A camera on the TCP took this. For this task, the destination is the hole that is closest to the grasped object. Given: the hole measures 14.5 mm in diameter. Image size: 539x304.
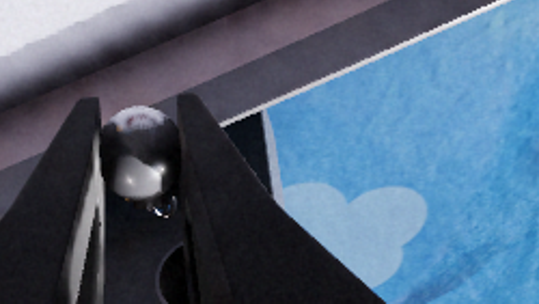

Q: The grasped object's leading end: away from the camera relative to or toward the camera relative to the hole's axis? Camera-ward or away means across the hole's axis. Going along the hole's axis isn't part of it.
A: toward

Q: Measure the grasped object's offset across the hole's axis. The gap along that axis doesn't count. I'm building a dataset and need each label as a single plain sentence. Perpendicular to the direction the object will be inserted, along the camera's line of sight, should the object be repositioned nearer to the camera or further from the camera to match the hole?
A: It should be repositioned further from the camera.
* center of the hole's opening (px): (194, 274)
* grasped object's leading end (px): (166, 216)
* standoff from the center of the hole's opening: 28.8 mm
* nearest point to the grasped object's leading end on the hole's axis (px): (151, 174)
